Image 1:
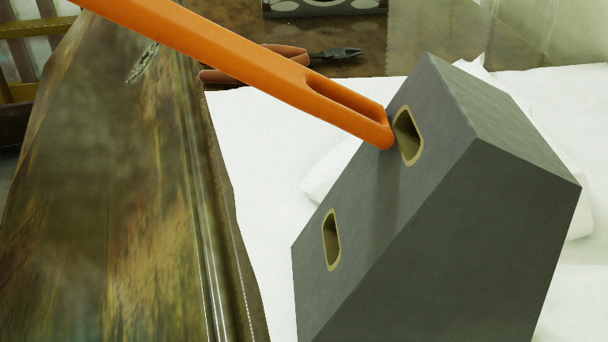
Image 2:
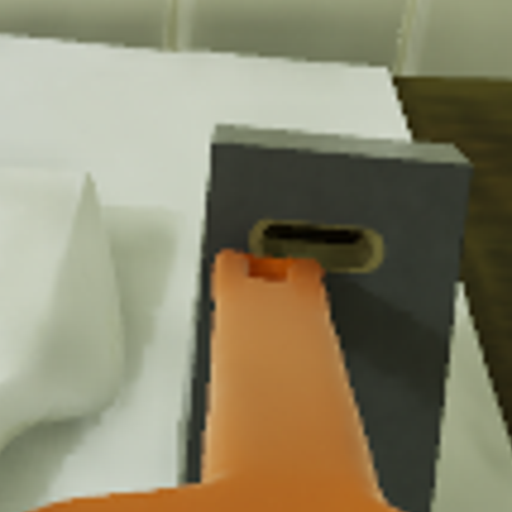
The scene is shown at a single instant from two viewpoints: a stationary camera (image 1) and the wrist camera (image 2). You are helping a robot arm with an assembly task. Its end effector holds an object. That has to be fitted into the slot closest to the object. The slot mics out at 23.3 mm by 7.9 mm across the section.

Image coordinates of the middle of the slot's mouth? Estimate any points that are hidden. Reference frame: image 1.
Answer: x=406, y=134
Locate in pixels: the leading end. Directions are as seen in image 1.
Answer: x=387, y=129
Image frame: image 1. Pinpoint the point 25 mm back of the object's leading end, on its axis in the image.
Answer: x=320, y=98
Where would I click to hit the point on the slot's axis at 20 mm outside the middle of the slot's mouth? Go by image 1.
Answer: x=351, y=109
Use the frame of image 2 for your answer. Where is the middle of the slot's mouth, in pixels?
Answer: x=316, y=246
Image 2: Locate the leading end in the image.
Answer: x=268, y=268
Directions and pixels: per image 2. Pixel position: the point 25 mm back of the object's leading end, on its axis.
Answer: x=270, y=291
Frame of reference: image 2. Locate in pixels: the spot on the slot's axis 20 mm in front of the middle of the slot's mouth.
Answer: x=320, y=264
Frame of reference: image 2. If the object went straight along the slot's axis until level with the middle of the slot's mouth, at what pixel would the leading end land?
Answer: x=268, y=267
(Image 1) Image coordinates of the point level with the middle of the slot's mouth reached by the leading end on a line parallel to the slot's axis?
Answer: x=391, y=131
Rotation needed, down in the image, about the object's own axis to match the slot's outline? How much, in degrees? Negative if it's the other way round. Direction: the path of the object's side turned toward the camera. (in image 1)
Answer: -1
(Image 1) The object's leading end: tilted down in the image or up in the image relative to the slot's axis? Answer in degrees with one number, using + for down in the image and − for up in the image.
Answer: 1
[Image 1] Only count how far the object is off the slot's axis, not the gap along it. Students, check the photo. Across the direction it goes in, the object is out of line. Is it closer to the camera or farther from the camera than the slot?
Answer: Farther
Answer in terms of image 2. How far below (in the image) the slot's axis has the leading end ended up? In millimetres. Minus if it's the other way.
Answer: 4.3
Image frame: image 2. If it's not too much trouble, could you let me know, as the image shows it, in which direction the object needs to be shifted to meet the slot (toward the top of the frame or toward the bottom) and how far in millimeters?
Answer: Toward the top of the frame, 4.3 mm
